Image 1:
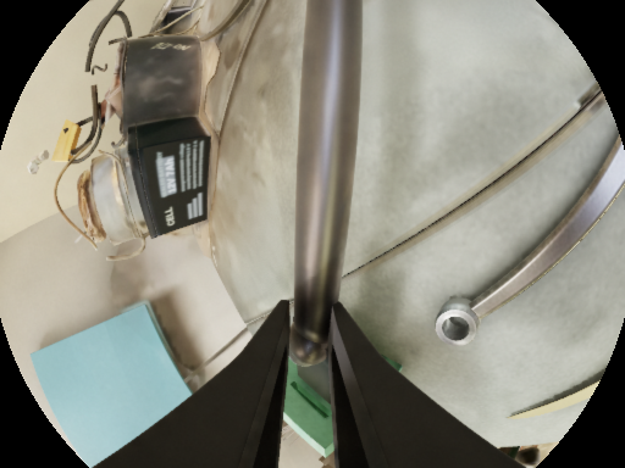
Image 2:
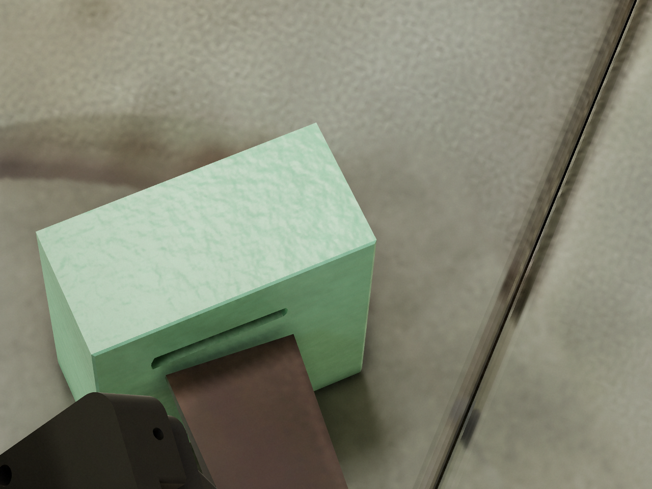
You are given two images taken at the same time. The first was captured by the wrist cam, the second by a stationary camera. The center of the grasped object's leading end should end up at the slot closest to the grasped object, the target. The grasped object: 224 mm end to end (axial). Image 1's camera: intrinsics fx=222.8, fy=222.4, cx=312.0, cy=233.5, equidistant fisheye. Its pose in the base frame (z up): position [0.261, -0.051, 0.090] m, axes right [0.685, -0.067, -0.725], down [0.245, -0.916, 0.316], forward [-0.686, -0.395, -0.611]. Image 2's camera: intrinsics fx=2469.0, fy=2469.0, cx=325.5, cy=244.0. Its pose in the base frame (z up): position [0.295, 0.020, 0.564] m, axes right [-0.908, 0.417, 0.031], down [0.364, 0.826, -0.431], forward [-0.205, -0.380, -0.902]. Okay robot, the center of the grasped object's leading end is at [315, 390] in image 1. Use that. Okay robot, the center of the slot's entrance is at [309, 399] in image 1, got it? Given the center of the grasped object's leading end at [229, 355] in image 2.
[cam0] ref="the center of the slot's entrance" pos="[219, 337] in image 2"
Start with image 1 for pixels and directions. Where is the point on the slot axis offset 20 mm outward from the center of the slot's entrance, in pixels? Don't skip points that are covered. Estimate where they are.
[306, 384]
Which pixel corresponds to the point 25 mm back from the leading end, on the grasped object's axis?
[316, 370]
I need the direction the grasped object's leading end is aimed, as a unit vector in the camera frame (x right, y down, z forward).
[-0.03, 0.91, 0.41]
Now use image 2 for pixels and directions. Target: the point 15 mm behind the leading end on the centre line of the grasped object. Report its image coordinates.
[251, 414]
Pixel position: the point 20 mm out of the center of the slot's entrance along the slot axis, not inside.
[256, 413]
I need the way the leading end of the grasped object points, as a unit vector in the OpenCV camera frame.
[-0.35, -0.87, 0.34]
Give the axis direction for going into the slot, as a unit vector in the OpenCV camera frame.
[-0.42, -0.83, 0.38]
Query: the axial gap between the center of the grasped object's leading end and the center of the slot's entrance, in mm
2.5
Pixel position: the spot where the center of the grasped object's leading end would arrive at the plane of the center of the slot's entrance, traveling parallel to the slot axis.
[225, 345]
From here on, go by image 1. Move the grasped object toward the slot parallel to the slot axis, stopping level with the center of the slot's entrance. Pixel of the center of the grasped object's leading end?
[315, 391]
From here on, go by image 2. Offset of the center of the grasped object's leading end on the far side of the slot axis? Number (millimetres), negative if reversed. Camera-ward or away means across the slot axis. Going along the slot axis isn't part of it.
+6.3
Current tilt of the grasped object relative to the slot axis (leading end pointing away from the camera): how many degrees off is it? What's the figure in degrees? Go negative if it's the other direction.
-3
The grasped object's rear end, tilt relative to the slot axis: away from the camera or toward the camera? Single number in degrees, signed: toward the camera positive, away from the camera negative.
-3
